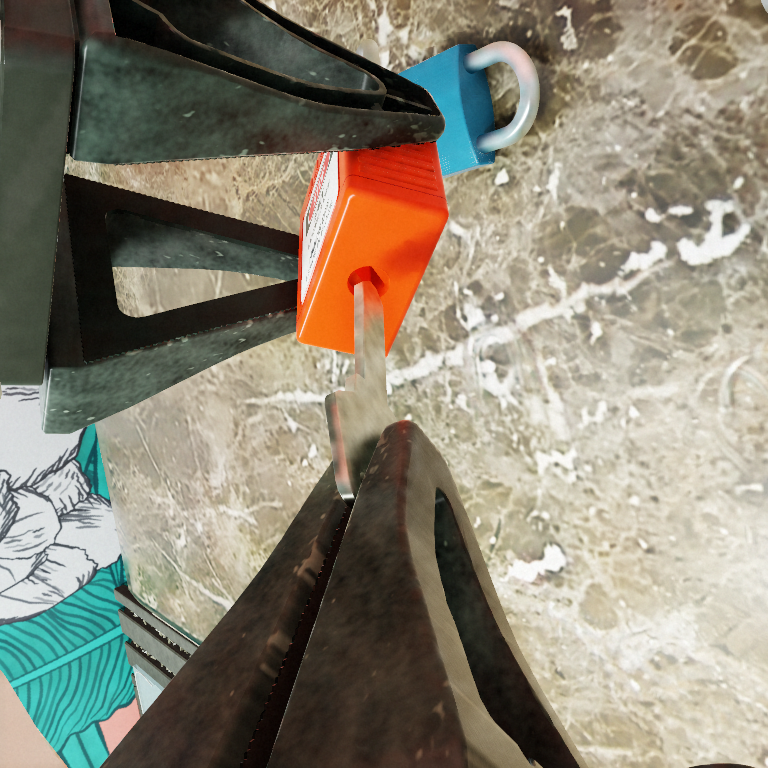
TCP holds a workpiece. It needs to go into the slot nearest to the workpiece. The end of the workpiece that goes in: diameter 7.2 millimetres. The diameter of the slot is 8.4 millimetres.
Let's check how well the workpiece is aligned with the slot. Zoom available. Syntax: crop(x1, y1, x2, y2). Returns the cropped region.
crop(290, 210, 480, 400)
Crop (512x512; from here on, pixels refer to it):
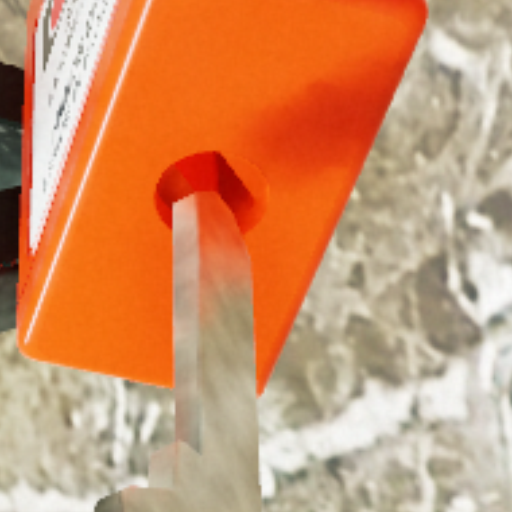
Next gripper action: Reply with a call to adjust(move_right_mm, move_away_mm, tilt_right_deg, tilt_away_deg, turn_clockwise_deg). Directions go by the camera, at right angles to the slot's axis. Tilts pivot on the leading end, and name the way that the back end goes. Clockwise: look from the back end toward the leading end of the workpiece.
adjust(0.1, 2.9, 1, 0, 0)
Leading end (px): (211, 207)
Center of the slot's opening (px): (212, 197)
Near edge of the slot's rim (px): (209, 150)
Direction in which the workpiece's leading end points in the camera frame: [-0.03, -0.70, 0.72]
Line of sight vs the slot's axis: 38 deg
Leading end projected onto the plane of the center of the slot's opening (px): (209, 165)
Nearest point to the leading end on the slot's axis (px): (214, 239)
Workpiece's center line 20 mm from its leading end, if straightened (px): (223, 401)
